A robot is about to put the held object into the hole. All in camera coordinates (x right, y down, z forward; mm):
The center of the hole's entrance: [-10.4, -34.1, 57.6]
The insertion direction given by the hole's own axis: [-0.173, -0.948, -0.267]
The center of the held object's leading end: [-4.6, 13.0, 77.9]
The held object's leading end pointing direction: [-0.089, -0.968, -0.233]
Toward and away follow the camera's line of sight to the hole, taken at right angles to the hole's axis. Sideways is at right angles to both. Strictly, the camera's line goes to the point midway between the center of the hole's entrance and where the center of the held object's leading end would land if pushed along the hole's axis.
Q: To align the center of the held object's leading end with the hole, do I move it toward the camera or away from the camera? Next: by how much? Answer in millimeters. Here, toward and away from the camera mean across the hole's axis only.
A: toward, 7.1 mm

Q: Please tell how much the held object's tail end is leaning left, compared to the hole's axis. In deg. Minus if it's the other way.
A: 5

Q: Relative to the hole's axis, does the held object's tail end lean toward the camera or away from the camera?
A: toward

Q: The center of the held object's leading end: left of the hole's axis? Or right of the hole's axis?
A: left
